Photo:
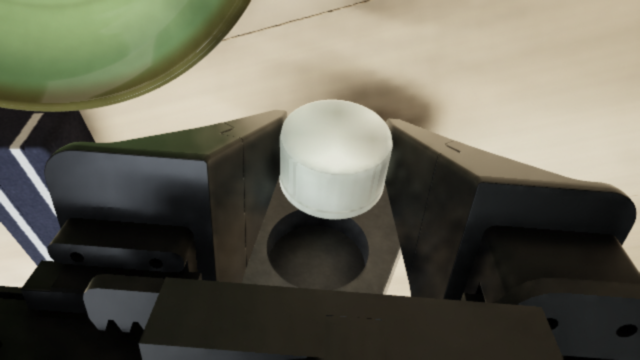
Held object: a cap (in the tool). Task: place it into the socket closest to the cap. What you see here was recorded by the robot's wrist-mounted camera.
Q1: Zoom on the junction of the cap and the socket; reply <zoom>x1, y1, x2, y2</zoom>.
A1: <zoom>190, 80, 450, 340</zoom>
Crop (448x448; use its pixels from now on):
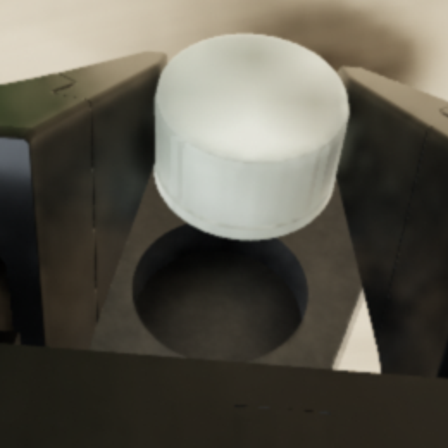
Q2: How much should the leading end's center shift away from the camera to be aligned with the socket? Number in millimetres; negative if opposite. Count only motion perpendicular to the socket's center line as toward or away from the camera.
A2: -1.9
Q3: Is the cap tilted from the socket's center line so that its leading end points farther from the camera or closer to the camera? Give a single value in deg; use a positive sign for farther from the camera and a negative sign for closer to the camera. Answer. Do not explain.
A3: 1
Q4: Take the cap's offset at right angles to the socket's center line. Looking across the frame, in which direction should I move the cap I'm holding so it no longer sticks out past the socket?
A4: To the left.
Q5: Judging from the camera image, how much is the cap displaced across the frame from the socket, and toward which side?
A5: 2.5 mm toward the right
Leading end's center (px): (244, 170)
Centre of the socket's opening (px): (220, 286)
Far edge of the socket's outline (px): (227, 219)
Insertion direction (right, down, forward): [-0.05, 0.69, 0.72]
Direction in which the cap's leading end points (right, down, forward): [-0.06, 0.68, 0.74]
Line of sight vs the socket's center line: 36 degrees
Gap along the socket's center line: 33.1 mm
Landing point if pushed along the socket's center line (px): (233, 280)
